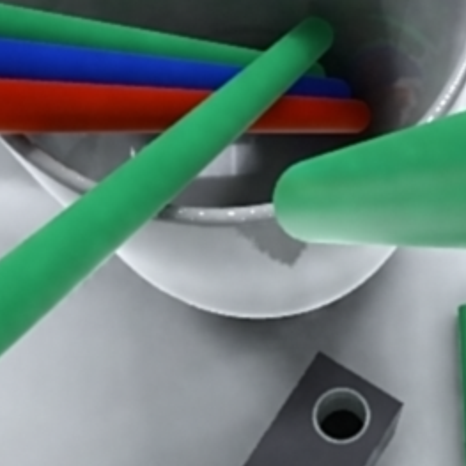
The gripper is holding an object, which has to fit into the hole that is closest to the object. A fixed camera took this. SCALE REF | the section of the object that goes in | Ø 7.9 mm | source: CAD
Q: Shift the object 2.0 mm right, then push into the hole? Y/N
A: No. Swing the object's back end 16° left and 19° up in the image, pivoting on its leading end. Then make that move, and push it straight in.

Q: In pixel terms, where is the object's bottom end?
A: (312, 201)

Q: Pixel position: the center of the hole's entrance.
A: (341, 415)

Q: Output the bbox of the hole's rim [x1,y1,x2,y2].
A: [315, 390, 366, 440]

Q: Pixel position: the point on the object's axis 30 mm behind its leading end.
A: (415, 187)

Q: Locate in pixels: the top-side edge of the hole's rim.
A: (341, 390)

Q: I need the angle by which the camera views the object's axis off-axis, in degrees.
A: 14°

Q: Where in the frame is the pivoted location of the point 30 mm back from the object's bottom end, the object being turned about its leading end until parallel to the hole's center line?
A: (295, 21)
